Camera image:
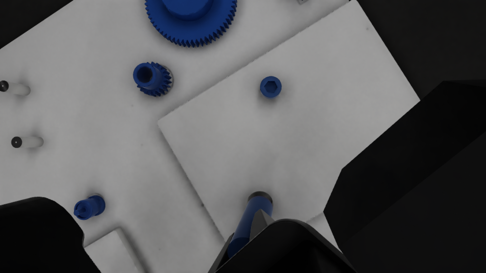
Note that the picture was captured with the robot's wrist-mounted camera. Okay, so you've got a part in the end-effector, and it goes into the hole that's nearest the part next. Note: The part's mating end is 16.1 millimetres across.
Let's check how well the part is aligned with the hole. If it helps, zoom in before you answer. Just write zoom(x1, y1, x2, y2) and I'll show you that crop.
zoom(200, 160, 300, 260)
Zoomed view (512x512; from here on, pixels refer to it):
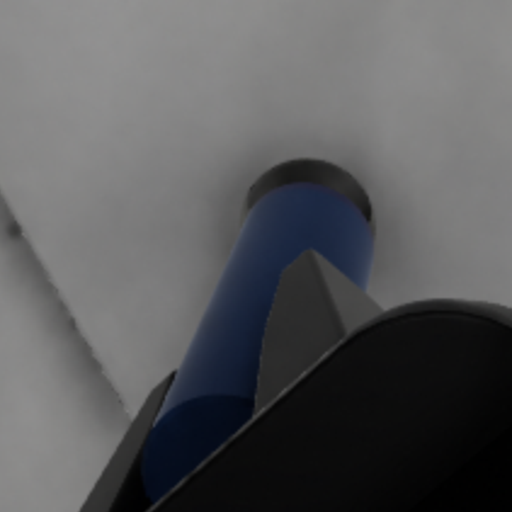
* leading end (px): (308, 244)
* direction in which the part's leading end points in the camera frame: [0.20, -0.17, 0.96]
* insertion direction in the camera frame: [0.08, 0.01, 1.00]

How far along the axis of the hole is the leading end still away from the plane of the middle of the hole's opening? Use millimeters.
Can't tell exactly when looking along the axis: about 0 to 12 mm. A look from the side would help.
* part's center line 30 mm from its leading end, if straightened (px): (301, 317)
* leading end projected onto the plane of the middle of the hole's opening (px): (309, 228)

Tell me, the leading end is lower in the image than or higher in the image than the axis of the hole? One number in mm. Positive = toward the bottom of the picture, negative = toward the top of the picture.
0.3

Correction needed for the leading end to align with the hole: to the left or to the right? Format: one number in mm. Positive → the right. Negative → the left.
-0.3

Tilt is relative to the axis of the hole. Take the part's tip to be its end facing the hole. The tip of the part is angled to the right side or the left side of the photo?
It is angled to the right side.

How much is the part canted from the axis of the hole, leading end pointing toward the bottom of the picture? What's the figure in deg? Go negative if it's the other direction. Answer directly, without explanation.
-10

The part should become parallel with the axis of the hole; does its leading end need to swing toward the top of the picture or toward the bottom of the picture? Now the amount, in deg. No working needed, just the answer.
down, 10 degrees
